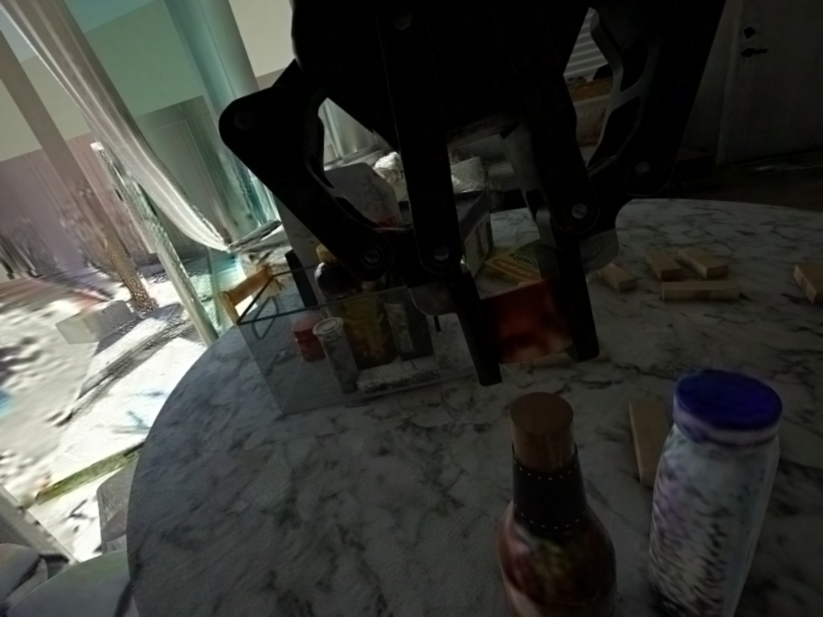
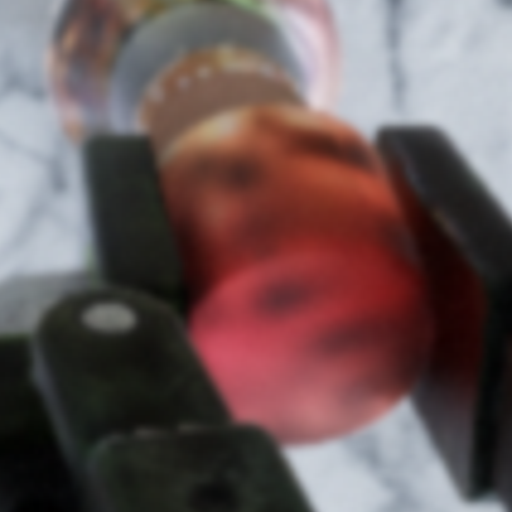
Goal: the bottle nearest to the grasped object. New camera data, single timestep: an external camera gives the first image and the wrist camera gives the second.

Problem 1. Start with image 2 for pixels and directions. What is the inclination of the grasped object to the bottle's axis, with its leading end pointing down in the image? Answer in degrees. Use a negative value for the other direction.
-24
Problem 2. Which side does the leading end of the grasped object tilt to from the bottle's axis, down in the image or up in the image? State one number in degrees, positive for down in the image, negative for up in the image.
-24
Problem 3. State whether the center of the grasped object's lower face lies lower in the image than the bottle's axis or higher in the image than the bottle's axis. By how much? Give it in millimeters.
0.0 mm
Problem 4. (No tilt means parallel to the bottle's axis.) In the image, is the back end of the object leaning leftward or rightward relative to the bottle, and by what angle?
Rightward, 6°
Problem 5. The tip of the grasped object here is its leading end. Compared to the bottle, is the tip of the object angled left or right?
Left.
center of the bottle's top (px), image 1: [540, 411]
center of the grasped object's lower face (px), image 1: [532, 350]
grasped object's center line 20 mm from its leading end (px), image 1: [513, 290]
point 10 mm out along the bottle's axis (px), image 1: [538, 389]
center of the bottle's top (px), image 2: [233, 159]
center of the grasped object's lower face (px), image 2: [261, 209]
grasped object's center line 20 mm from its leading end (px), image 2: [301, 342]
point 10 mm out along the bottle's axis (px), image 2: [241, 177]
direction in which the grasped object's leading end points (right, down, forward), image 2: [-0.04, -0.55, 0.84]
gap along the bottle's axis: 26.0 mm
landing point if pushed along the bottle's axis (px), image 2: [238, 159]
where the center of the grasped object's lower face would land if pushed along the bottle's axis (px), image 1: [538, 412]
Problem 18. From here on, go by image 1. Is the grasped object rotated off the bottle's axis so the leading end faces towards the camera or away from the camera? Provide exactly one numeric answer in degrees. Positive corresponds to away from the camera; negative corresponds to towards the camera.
-23
